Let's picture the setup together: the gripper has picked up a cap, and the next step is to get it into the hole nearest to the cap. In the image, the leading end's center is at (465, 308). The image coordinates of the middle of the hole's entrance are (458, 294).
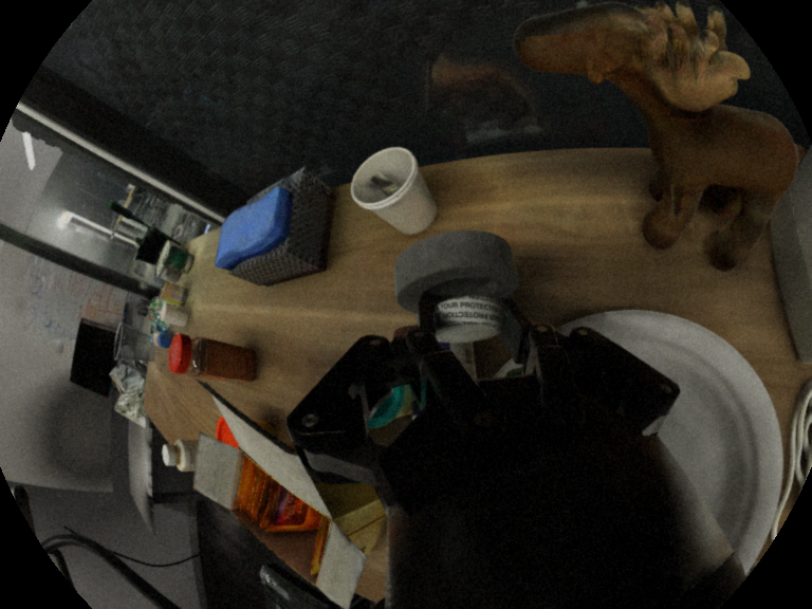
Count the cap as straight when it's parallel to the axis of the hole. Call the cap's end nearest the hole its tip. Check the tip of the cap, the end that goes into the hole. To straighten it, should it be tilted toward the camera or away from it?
Toward the camera

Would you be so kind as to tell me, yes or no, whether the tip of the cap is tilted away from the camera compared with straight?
Yes

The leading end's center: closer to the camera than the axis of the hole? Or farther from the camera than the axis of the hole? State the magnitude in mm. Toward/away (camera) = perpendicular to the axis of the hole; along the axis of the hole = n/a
0 mm

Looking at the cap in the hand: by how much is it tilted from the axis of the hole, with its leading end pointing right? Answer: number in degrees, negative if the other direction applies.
3

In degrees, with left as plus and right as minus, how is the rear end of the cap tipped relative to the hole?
+3°
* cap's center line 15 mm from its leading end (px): (468, 333)
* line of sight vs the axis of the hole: 69°
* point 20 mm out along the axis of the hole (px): (464, 327)
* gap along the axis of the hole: 9 mm
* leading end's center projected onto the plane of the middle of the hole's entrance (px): (462, 294)
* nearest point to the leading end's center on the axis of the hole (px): (461, 309)
